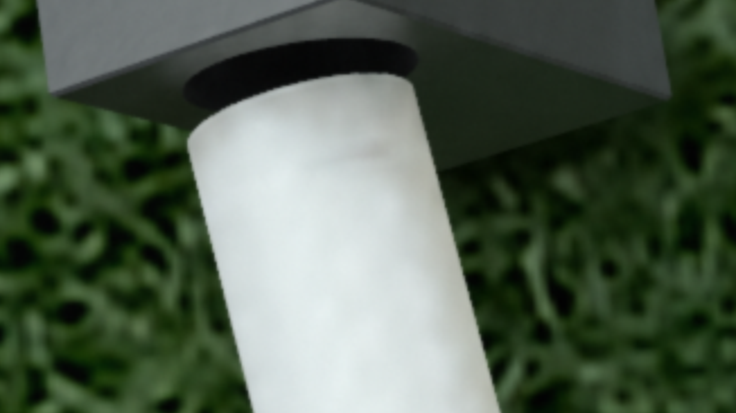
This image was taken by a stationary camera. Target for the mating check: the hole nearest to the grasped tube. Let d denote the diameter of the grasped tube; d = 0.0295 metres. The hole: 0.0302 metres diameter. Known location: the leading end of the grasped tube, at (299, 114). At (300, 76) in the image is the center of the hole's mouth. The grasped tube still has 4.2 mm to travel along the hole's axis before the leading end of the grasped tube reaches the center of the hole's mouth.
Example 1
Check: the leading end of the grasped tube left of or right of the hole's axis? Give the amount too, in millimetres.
1 mm left
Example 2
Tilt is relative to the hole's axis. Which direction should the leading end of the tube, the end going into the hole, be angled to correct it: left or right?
right
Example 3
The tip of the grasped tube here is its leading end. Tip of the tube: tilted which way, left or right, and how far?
6° to the left
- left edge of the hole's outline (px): (181, 94)
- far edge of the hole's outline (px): (305, 108)
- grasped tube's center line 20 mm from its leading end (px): (338, 263)
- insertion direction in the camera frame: [-0.15, -0.95, 0.27]
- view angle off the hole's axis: 74 deg
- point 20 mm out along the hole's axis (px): (323, 228)
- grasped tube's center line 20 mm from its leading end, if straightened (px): (322, 266)
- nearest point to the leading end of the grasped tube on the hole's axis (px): (305, 108)
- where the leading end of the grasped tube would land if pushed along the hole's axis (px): (295, 83)
